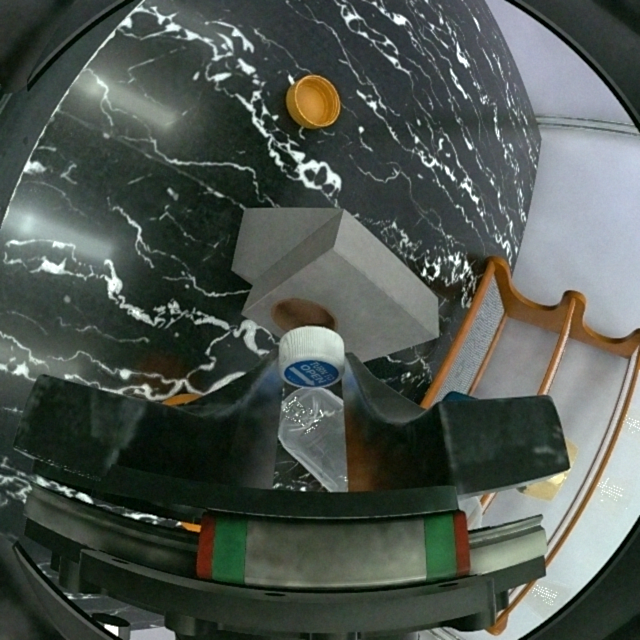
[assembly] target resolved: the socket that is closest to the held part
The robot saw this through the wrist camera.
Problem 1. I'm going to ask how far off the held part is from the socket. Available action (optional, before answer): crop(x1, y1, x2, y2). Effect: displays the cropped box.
crop(220, 260, 360, 400)
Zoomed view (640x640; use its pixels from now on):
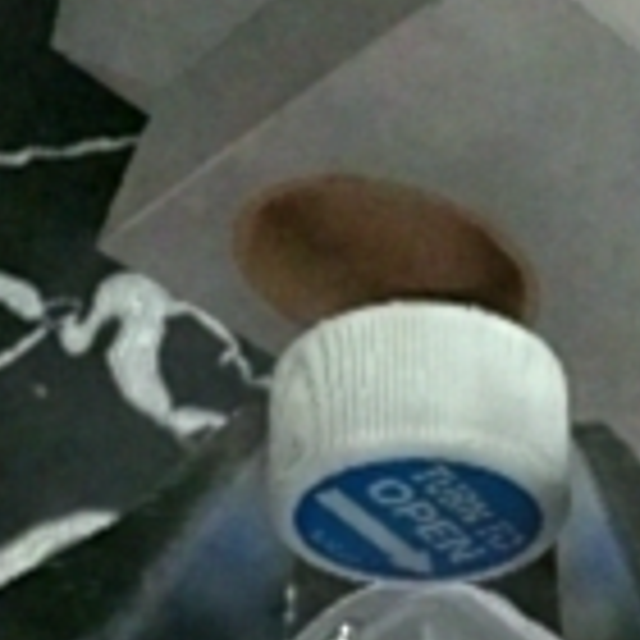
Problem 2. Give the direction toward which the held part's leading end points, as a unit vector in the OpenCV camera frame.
[-0.01, -0.77, 0.63]
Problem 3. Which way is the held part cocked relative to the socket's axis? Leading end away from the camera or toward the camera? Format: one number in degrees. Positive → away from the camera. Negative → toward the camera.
7
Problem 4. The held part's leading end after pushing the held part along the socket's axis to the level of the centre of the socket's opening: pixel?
(442, 298)
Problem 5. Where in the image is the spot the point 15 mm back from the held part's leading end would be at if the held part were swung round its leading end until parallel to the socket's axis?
(386, 520)
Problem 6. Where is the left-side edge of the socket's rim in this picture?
(243, 239)
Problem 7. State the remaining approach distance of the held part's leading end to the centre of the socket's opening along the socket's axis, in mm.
12 mm
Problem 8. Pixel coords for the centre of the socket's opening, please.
(383, 277)
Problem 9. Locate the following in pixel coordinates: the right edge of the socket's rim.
(524, 314)
